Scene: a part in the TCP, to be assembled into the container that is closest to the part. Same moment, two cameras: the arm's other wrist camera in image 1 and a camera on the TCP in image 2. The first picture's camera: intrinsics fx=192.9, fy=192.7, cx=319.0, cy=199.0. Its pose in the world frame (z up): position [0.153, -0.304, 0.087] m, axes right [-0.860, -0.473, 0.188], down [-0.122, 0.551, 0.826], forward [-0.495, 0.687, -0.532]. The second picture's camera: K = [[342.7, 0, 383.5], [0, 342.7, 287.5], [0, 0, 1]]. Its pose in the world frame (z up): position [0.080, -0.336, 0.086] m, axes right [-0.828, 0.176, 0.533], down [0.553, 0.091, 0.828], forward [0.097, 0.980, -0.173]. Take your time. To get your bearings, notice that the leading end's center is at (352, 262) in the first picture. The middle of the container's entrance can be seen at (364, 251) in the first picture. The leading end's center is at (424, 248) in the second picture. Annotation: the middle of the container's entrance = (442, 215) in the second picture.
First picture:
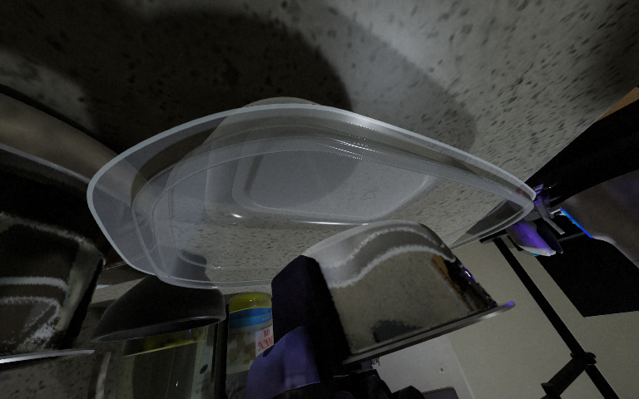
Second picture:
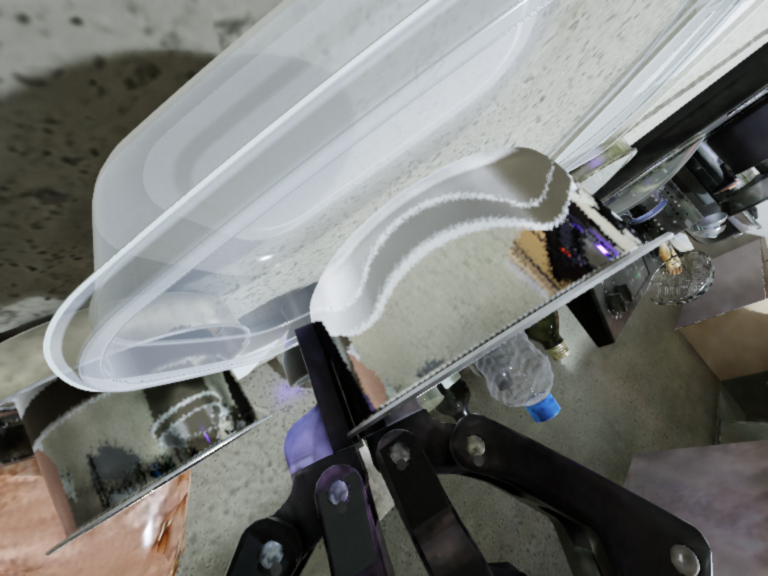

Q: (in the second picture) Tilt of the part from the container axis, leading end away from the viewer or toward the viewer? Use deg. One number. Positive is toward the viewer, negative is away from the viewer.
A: -9

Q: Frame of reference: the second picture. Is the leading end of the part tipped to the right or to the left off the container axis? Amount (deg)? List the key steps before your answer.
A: Leading end at (424, 248)
30 mm back along its center line: (472, 315)
If it were straight, that would be at (470, 317)
The difference has a component of 2.7 px to the right
At about 2.91 px/mm, that's 2.7 / 2.91 = 0.9 mm
Its rear end leans asin(0.9 / 30) = 2° that way, so its leading end points to the left
So: left, 2°
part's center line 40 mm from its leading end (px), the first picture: (383, 339)
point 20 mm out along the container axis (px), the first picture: (375, 283)
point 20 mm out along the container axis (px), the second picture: (474, 259)
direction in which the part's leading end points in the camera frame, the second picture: [-0.51, -0.80, 0.32]
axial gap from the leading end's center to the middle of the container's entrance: 6.4 mm
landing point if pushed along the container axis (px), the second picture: (414, 234)
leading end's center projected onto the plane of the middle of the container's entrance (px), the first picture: (349, 252)
